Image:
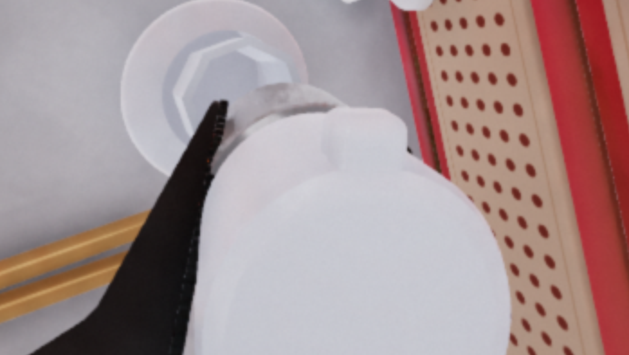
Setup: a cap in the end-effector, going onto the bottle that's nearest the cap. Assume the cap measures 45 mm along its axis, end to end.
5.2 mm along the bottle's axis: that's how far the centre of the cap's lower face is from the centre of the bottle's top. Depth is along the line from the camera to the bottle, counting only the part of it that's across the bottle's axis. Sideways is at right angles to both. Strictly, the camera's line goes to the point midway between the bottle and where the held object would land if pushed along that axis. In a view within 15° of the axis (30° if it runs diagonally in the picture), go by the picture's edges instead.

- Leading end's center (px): (285, 164)
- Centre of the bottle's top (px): (247, 100)
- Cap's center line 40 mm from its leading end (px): (349, 295)
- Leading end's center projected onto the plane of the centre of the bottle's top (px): (276, 158)
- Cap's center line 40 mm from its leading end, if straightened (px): (417, 252)
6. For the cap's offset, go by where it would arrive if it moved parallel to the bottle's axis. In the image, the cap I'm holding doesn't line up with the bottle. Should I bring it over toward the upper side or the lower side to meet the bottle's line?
upper
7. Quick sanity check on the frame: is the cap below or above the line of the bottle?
Below
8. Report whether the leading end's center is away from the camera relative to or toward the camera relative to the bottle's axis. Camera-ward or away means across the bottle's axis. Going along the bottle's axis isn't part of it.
Away
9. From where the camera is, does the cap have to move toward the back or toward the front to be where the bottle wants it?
front
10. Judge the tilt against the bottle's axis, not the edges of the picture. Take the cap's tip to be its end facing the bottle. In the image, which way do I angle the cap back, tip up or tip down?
Tip down
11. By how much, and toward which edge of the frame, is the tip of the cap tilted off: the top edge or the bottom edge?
8° toward the top edge
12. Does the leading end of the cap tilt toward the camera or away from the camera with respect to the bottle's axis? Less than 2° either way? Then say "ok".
Away
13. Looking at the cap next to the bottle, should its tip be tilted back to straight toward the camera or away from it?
Its tip should be tilted back toward the camera.
